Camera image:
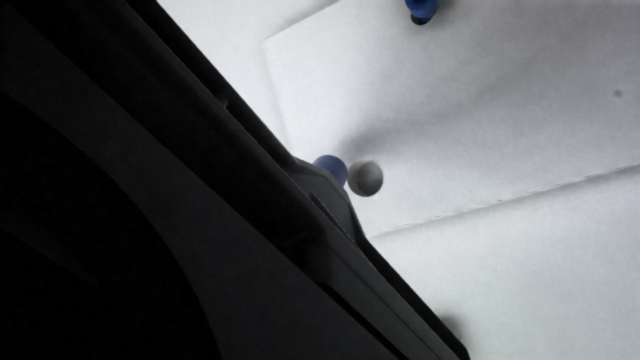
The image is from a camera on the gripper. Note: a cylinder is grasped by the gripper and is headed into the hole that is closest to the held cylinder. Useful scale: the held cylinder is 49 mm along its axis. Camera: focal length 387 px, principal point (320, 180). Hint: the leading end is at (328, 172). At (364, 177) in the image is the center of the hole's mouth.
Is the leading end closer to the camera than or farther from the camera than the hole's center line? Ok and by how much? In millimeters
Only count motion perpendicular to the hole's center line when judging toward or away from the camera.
farther, 11 mm
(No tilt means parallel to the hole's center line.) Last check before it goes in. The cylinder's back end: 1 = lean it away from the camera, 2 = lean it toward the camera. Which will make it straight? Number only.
1
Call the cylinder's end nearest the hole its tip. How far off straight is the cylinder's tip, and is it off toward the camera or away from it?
13°, away from the camera
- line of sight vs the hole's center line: 17°
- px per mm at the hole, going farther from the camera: 2.2
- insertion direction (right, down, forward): [0.40, 0.02, 0.92]
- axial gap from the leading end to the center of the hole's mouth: 15 mm
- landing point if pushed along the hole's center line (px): (341, 173)
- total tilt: 22°
